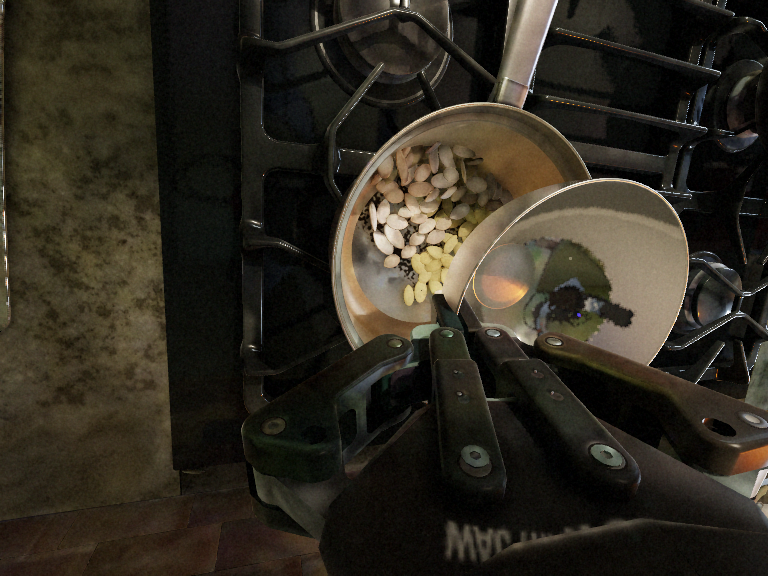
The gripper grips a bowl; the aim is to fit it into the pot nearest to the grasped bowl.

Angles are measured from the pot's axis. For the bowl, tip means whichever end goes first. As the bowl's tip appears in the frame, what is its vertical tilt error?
Tip tilted up
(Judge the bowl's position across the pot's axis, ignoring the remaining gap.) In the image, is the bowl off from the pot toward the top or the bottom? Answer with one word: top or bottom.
bottom
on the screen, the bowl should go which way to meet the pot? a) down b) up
b
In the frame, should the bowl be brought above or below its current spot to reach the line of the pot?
Above
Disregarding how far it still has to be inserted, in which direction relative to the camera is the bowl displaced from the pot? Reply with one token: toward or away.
away
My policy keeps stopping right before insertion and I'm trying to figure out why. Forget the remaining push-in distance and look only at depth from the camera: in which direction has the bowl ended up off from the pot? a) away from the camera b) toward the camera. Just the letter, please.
a
